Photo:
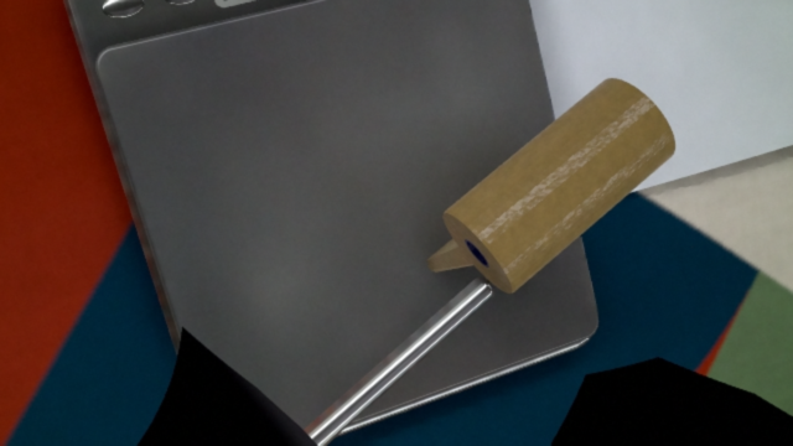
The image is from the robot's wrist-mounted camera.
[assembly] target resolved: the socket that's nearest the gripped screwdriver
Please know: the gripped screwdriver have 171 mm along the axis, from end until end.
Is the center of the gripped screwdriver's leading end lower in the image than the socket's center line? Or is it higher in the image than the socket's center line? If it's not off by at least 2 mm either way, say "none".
Lower
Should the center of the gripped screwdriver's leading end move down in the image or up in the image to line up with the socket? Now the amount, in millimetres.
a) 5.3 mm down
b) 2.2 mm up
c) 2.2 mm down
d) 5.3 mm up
d
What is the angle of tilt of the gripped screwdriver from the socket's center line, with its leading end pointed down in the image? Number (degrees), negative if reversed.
-1
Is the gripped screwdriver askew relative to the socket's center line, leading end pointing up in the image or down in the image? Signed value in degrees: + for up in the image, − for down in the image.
1
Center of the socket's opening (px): [476, 253]
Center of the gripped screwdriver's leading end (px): [488, 283]
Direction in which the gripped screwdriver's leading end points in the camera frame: [0.75, -0.64, 0.16]
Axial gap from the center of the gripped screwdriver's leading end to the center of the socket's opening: 1.5 mm
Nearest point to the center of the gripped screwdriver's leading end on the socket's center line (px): [470, 259]
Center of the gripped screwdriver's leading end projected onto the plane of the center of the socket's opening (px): [495, 278]
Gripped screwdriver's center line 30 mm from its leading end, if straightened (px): [355, 397]
